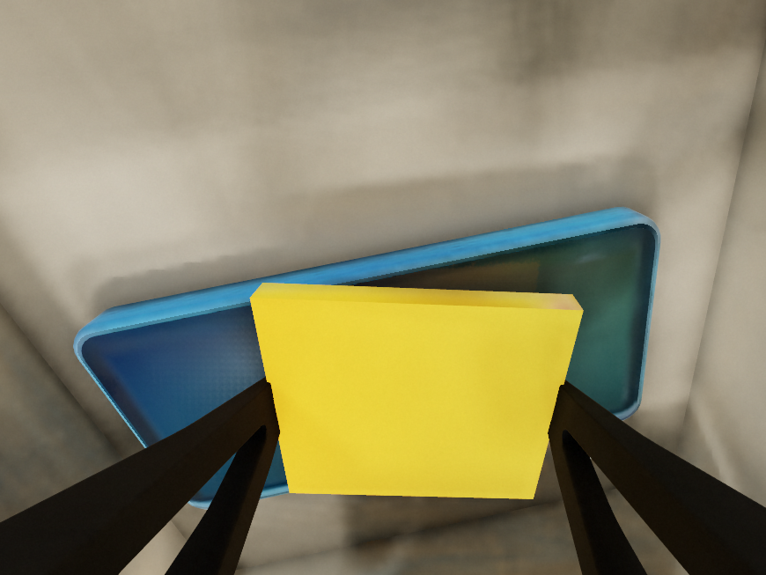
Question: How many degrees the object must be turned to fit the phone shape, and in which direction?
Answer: 11° counterclockwise

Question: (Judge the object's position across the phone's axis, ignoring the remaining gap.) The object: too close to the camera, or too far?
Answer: Too close

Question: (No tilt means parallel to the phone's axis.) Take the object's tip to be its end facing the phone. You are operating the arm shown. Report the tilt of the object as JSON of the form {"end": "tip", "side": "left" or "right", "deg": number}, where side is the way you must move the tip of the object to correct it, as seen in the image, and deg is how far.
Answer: {"end": "tip", "side": "left", "deg": 7}

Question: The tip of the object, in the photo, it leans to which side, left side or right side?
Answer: right

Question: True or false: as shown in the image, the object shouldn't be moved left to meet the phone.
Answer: False
